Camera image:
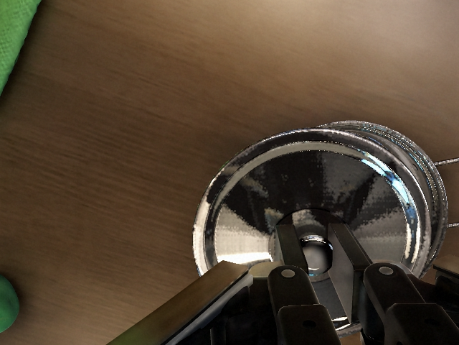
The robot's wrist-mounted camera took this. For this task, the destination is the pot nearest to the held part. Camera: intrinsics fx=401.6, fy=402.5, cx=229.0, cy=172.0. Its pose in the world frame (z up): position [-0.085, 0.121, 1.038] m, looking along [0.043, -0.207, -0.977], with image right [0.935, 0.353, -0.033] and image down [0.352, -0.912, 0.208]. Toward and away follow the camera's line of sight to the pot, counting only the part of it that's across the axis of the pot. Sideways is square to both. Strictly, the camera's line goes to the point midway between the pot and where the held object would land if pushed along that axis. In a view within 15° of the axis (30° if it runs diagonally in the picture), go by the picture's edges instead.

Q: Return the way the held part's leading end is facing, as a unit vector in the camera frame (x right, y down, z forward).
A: [0.04, -0.31, 0.95]
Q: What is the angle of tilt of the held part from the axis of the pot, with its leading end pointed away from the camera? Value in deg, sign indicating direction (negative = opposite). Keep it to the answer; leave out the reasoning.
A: -4.7
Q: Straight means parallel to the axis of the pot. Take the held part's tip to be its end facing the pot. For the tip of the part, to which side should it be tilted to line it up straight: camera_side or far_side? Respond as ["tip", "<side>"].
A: ["tip", "far_side"]
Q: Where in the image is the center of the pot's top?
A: [345, 222]
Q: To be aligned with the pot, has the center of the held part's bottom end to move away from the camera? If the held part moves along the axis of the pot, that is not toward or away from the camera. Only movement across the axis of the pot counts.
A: Yes
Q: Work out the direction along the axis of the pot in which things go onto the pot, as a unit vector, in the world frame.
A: [0.00, 0.00, -1.00]
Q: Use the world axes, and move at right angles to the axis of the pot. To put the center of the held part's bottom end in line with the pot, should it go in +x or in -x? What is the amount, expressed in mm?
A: 21.5 mm +x
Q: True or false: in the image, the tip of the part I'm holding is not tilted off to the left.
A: True
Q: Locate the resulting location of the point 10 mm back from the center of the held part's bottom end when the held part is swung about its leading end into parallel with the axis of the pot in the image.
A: [313, 251]
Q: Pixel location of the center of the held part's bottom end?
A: [309, 242]
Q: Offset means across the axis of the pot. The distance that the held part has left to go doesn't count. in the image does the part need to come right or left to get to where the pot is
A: right
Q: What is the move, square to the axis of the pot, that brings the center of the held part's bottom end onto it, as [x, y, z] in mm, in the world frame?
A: [21.5, 7.0, 0.0]
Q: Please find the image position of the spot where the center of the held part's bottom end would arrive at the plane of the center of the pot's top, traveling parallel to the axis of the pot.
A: [299, 219]
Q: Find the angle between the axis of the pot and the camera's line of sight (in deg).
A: 23.4
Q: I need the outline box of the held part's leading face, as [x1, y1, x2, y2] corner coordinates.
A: [192, 126, 428, 338]
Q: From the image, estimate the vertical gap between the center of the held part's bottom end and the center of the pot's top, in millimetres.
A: 29.9
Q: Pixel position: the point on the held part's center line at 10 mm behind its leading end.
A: [312, 254]
